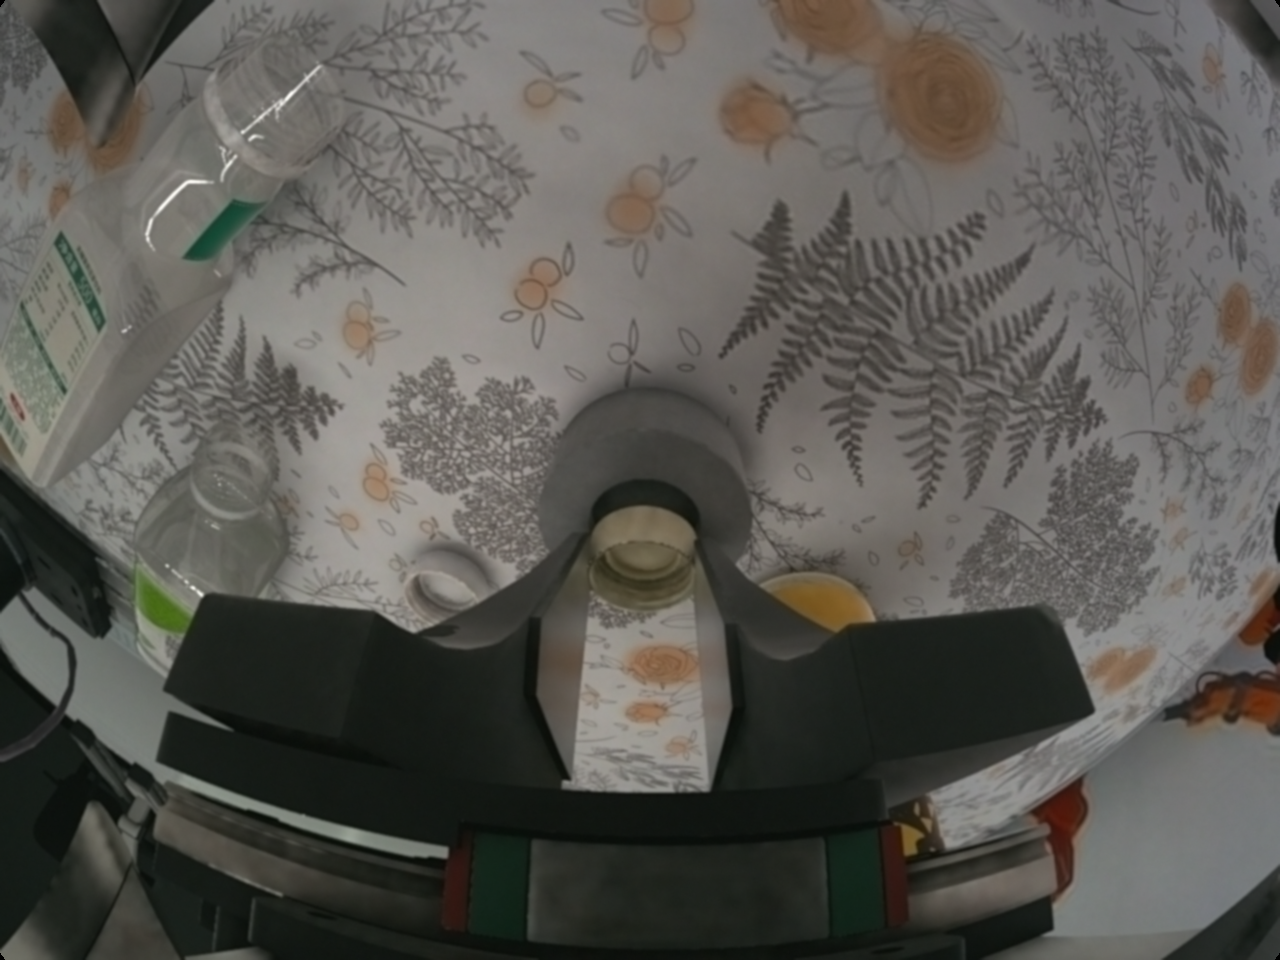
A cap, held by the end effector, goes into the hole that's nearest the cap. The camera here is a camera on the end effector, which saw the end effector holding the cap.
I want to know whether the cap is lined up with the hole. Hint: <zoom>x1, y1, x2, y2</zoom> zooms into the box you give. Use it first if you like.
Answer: <zoom>560, 440, 750, 630</zoom>
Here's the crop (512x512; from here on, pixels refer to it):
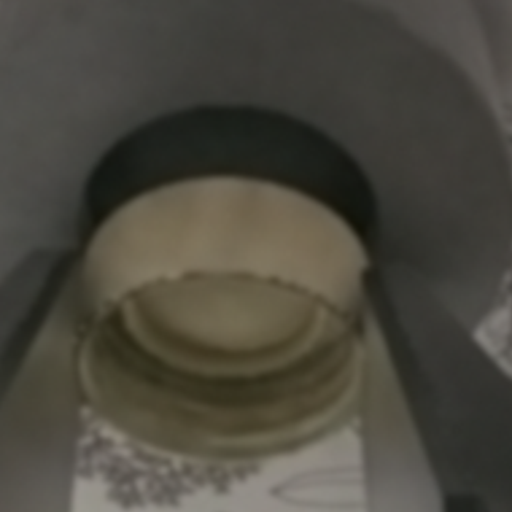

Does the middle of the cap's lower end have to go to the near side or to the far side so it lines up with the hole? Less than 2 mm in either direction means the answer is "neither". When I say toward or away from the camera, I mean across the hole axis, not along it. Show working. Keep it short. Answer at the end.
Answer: Leading end at (226, 280), hole at (228, 233)
Gap along the axis ≈ 4.2 mm
Pushed straight in, it lands at (227, 256)
Its miss has a component of 22.3 px to the far side
Scale that way ≈ 7.4 px/mm
Offset = 22.3 / 7.4 = 3.0 mm
Final answer: near side

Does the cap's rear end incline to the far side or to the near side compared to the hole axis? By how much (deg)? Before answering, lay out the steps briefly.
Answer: If it were straight, the cap would be seen about 39° from end-on
It's seen about 47° from end-on
Its rear end leans 47 - 39 = 8° to the far side, so its leading end points to the near side
Final answer: 8° to the far side

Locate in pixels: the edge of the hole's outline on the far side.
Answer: (222, 348)

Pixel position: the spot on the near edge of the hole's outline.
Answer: (235, 104)

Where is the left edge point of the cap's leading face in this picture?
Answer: (83, 273)

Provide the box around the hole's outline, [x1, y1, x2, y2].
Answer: [76, 104, 380, 348]

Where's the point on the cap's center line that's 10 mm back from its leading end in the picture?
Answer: (223, 352)

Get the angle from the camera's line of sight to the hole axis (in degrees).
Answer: 37

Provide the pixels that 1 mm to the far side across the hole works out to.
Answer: 7.5

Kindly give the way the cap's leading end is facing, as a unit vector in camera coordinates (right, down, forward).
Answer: [0.03, -0.64, 0.76]
